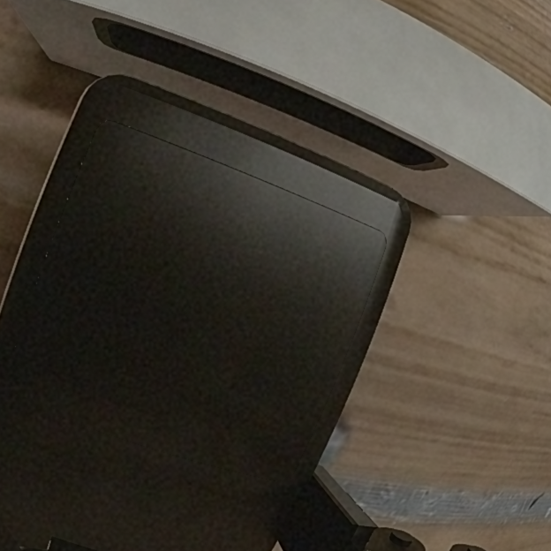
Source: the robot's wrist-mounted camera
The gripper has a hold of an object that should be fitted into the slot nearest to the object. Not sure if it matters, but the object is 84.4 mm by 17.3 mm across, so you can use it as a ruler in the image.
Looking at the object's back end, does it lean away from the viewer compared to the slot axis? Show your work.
Leading end at (263, 134)
50 mm back along its center line: (188, 334)
If it were straight, that would be at (190, 332)
The difference has a component of 2.4 px toward the viewer
At about 0.94 px/mm, that's 2.4 / 0.94 = 2.6 mm
Its back end leans asin(2.6 / 50) = 3° that way, so its leading end points away from the viewer
Answer: No

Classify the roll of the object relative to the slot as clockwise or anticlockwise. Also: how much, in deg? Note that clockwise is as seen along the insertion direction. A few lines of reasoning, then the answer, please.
Across its leading end, its midline runs from (114, 75) to (395, 194)
Matched to the slot, that would run from (114, 76) to (397, 194)
So it's rolled about 1° clockwise
Answer: 1° clockwise

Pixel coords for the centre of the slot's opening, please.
(276, 96)

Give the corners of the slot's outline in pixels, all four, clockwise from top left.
(104, 18), (443, 159), (406, 166), (113, 48)

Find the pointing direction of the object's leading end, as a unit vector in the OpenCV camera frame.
[0.36, -0.93, 0.07]

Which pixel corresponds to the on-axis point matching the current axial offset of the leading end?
(262, 134)

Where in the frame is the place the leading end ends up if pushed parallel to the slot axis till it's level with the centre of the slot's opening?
(277, 96)
